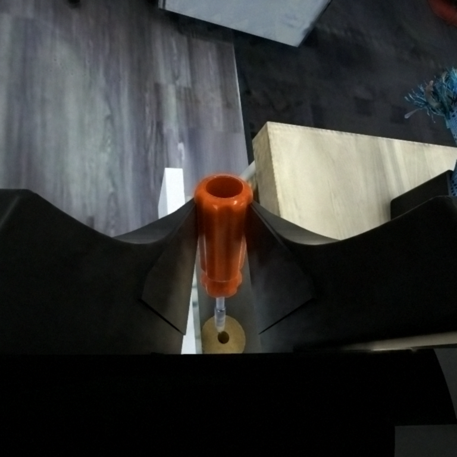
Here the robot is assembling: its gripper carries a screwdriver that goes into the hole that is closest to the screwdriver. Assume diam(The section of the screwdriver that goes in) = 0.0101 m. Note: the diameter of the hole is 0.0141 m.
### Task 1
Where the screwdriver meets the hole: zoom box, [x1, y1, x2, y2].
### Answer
[170, 280, 270, 380]
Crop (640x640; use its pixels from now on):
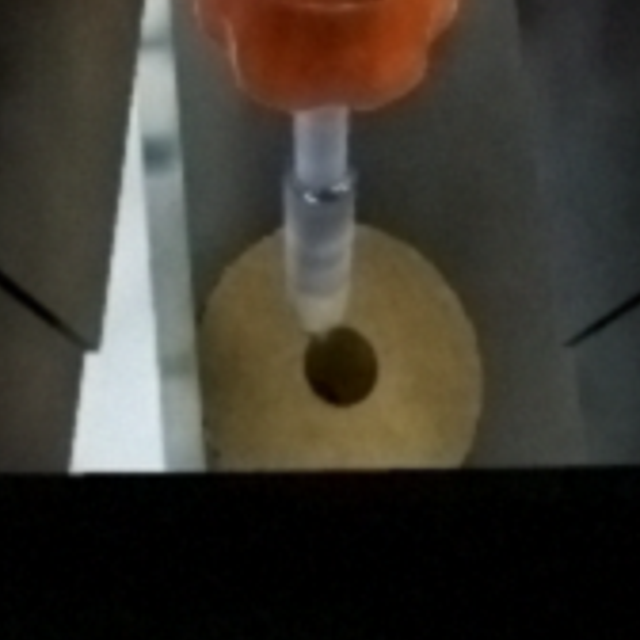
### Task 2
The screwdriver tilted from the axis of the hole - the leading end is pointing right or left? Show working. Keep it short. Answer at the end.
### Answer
Leading end at [316, 332]
50 mm back along its center line: [319, 202]
If it were straight, that would be at [391, 205]
The difference has a component of 71.1 px left
At about 6.79 px/mm, that's 71.1 / 6.79 = 10.5 mm
Its back end leans asin(10.5 / 50) = 12° that way, so its leading end points right
So: Right
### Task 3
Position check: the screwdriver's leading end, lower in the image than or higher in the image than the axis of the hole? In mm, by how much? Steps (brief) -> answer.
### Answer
Leading end at [316, 332], hole at [340, 365]
Gap along the axis ≈ 26.6 mm
Pushed straight in, it lands at [284, 386]
Its miss has a component of 25.4 px down in the image
Scale that way ≈ 5.77 px/mm
Offset = 25.4 / 5.77 = 4.4 mm
So: Lower, 4.4 mm
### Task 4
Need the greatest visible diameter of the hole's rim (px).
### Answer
82 px
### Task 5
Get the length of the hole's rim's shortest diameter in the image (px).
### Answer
73 px
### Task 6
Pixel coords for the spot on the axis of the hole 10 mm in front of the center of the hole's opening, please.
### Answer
[353, 346]
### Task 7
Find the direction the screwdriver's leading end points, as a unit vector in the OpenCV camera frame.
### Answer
[-0.04, 0.70, 0.72]
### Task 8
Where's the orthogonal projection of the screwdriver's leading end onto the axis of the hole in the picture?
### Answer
[376, 311]
